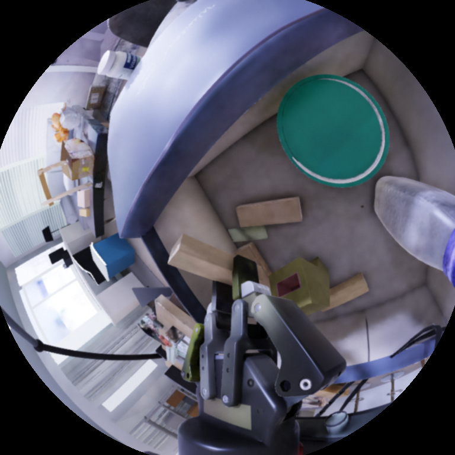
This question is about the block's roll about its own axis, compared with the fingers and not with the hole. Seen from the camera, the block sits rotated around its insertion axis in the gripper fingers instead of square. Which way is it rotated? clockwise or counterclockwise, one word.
clockwise
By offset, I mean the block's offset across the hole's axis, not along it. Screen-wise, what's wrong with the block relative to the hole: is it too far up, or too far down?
It's too far down on the screen.
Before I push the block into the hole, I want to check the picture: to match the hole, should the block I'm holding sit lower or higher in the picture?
higher
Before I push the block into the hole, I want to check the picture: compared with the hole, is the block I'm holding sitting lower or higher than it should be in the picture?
lower
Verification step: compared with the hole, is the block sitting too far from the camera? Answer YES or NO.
YES
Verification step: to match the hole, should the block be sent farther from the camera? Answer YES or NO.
NO
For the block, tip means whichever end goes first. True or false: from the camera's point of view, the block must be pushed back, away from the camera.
False
